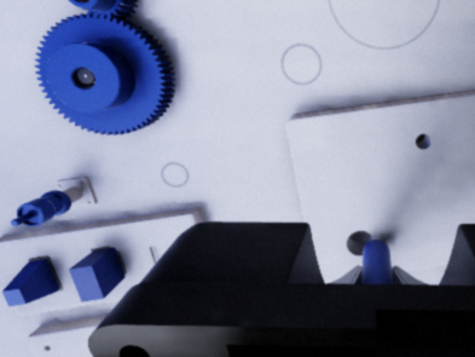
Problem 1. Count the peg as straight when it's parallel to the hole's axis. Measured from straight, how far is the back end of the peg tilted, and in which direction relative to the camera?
9.7°, toward the camera
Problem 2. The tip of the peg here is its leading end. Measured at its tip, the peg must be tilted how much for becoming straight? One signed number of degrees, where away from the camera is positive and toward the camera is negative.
-9.7°
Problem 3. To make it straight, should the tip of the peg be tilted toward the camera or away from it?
The tip should be tilted 9.7° toward the camera.
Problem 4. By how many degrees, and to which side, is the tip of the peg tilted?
4.1° to the right
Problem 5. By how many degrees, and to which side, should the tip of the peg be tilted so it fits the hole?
4.1° to the left
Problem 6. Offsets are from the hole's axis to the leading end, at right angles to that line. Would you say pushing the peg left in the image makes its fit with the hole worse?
No
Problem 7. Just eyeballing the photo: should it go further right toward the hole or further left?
It should go further left.
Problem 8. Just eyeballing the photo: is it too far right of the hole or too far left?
It's too far right.
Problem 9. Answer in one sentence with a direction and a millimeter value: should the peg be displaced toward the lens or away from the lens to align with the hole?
It should be displaced 2.6 mm toward the lens.
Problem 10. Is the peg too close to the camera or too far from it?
Too far
